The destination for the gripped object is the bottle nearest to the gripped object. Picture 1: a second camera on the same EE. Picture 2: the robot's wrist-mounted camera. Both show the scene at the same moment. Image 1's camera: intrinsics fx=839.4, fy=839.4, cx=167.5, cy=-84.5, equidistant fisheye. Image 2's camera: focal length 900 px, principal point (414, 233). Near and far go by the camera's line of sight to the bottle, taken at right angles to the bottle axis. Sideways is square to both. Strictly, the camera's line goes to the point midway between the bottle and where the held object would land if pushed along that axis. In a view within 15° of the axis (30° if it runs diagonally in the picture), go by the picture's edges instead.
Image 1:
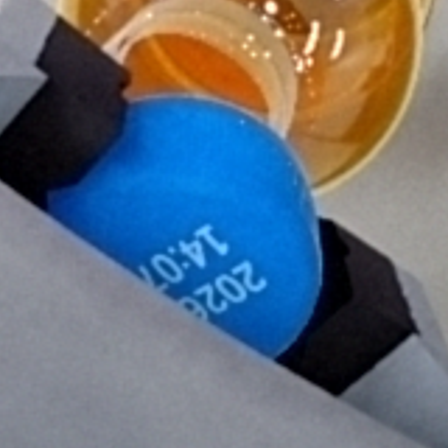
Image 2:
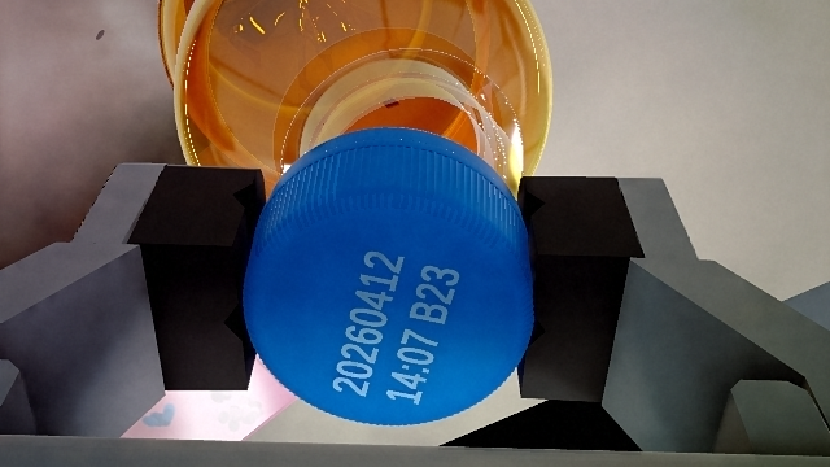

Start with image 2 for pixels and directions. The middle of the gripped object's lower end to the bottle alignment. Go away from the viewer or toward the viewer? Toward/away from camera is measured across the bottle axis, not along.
Away

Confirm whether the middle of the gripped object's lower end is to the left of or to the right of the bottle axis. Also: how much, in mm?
4.9 mm left

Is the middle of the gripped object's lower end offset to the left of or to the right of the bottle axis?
Left
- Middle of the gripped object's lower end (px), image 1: (177, 210)
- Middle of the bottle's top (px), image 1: (181, 115)
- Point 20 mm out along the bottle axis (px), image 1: (129, 190)
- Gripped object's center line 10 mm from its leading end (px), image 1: (173, 268)
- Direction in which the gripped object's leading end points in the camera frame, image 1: [0.04, -0.24, 0.97]
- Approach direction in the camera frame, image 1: [0.28, -0.17, 0.95]
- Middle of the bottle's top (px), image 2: (410, 181)
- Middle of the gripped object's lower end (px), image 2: (393, 244)
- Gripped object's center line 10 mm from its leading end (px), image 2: (389, 299)
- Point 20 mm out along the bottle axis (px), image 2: (449, 253)
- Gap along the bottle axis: 16.8 mm
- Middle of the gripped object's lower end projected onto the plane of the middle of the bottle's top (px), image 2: (367, 185)
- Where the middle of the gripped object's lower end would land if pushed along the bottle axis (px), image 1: (214, 144)

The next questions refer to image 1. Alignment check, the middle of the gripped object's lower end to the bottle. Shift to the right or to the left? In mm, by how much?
5.3 mm left

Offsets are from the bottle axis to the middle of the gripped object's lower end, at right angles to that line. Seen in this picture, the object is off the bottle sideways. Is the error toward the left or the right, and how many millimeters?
Toward the right, 5.3 mm

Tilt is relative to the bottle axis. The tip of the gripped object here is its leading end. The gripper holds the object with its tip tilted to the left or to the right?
The tip is tilted to the left.

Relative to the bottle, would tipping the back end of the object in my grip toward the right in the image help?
No
